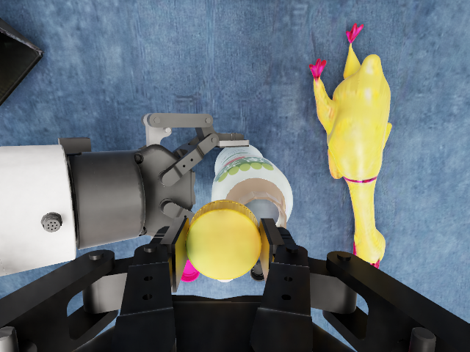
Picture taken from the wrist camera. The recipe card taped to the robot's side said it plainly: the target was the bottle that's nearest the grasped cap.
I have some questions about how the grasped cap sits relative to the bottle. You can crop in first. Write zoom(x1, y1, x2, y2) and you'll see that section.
zoom(70, 120, 280, 330)
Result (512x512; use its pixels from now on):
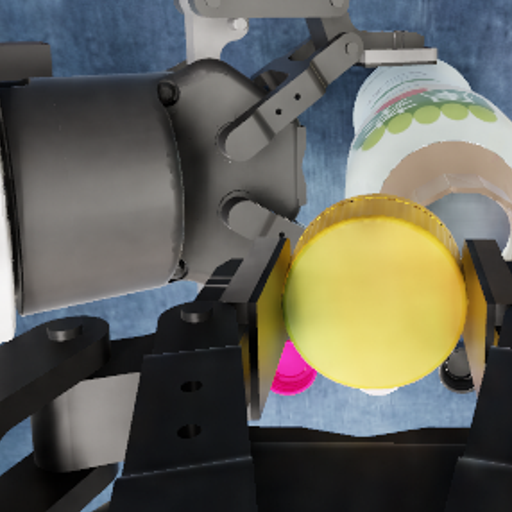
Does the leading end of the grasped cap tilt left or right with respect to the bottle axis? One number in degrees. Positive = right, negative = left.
3
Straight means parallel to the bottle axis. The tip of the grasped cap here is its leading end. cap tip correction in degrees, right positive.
-3
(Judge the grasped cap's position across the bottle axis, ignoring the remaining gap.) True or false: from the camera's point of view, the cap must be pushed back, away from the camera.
True
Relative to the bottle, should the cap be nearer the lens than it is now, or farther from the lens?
Farther
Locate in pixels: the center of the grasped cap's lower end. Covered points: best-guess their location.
[377, 275]
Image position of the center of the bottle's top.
[464, 250]
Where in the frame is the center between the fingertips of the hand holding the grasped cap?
[375, 289]
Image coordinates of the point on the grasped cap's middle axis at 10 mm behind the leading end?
[375, 293]
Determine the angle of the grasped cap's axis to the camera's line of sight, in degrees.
22
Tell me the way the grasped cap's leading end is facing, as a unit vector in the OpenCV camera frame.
[-0.01, -0.18, 0.98]
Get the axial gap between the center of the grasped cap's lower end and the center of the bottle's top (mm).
15.2
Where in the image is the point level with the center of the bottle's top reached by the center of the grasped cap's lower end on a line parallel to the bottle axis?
[375, 252]
